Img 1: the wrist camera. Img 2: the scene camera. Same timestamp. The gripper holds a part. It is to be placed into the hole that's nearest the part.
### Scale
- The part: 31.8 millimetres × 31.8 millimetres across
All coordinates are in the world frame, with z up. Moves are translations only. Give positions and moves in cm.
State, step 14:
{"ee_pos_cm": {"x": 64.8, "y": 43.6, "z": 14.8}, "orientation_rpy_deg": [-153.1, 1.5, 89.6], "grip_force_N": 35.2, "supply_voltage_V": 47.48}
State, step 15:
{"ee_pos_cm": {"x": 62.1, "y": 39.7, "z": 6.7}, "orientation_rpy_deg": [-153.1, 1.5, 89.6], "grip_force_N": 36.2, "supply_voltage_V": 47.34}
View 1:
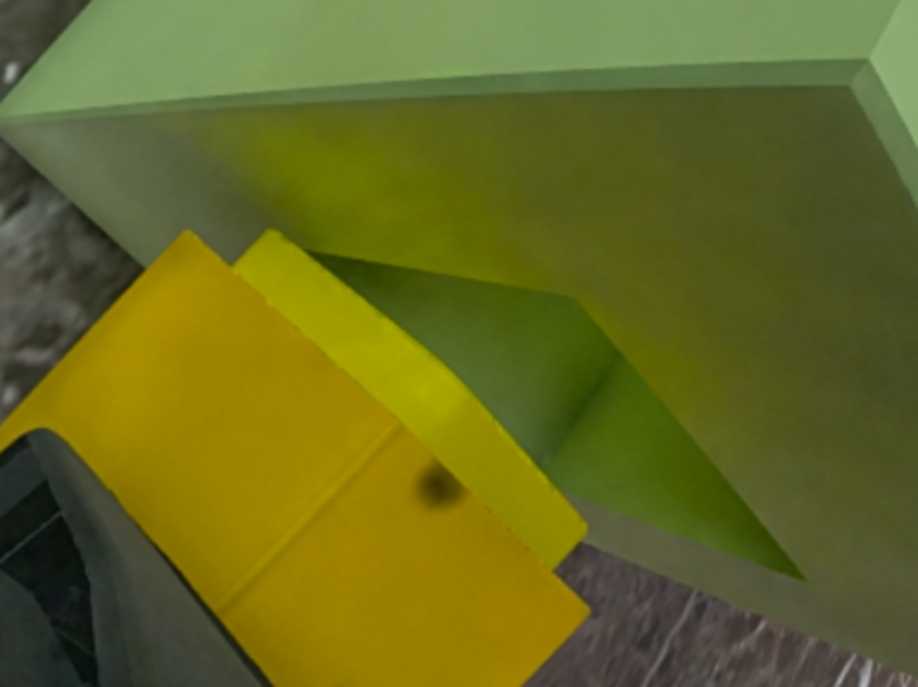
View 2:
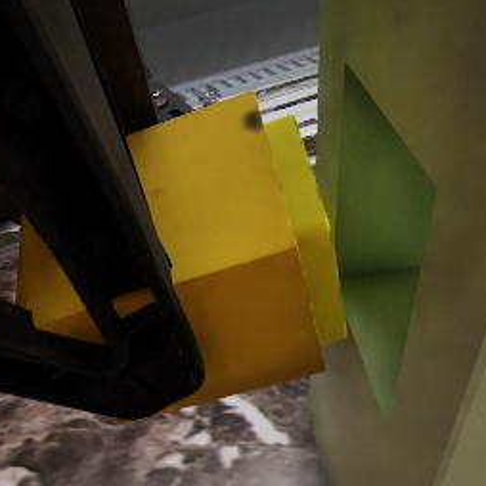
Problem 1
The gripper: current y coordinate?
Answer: 39.7

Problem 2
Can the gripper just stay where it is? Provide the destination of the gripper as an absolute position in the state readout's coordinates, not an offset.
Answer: {"x": 62.1, "y": 39.7, "z": 6.7}

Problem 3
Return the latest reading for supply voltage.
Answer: 47.34 V
